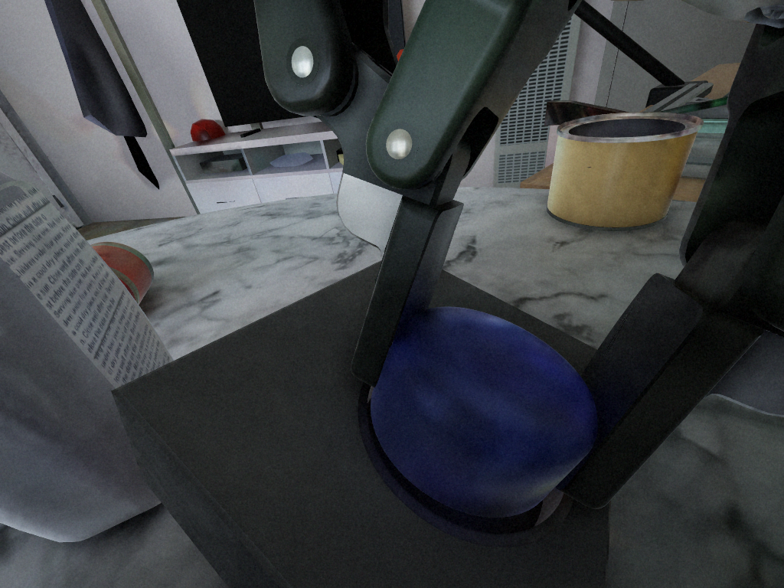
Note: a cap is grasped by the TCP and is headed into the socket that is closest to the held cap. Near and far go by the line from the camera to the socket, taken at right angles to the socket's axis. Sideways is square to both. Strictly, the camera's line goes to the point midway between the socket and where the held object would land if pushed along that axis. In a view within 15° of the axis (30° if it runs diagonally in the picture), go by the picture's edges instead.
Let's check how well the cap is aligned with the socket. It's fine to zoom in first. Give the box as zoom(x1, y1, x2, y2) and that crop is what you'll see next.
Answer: zoom(220, 118, 690, 588)
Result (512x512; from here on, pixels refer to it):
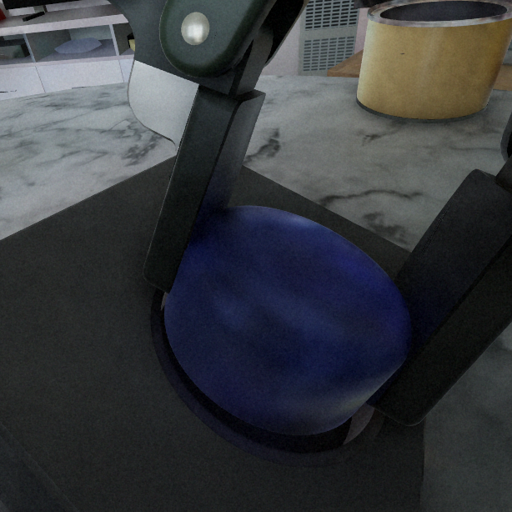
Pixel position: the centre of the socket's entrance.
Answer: (268, 326)
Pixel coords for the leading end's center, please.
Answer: (263, 327)
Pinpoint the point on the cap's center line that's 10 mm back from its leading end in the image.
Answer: (283, 289)
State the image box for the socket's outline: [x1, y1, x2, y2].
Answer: [160, 249, 378, 453]
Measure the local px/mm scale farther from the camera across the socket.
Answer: 3.7
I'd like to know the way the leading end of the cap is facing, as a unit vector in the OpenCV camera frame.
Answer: [-0.25, 0.85, 0.47]
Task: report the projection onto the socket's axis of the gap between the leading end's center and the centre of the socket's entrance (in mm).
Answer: 3
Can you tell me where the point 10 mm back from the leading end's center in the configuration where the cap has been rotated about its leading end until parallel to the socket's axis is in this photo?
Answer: (283, 293)
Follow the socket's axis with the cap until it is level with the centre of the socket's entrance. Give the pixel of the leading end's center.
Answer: (257, 337)
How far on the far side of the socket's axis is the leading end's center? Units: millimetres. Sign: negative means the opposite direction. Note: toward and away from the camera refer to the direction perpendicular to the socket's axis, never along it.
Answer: -4
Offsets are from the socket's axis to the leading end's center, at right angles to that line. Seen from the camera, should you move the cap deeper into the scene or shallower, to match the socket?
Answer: Deeper
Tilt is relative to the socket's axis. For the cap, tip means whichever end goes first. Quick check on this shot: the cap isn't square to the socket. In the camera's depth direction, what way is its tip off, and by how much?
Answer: Toward the camera, 5°
